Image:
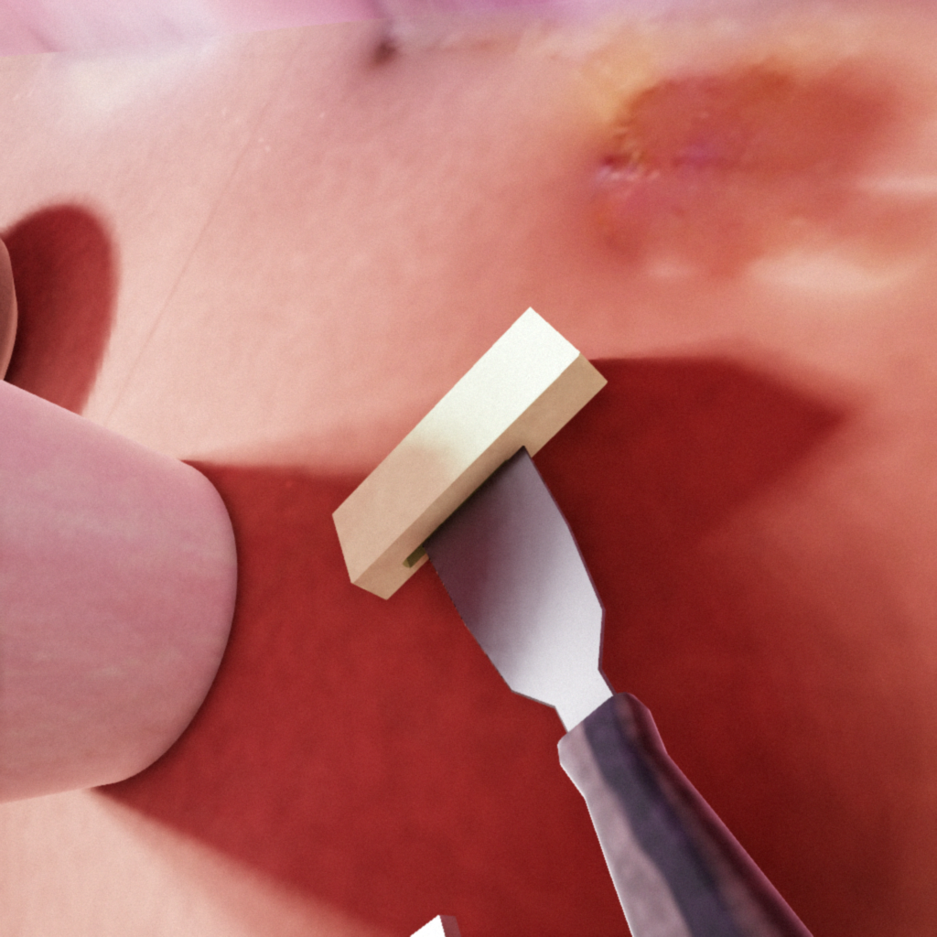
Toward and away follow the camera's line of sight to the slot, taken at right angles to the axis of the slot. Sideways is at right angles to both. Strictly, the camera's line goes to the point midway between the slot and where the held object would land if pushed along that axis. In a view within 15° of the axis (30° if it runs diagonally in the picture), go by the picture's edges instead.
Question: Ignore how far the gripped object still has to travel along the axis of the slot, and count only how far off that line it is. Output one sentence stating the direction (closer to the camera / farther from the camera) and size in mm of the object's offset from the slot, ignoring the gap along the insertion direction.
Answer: The object is 4 mm closer to the camera.
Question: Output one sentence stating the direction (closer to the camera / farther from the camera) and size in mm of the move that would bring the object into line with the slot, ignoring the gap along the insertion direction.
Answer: Move it 4 mm farther from the camera.
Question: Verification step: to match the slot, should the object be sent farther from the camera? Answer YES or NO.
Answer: YES
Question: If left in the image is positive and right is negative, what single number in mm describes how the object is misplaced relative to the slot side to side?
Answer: -7 mm
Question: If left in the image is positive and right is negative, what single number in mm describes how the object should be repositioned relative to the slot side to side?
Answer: +7 mm
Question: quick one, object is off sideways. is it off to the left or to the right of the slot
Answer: to the right
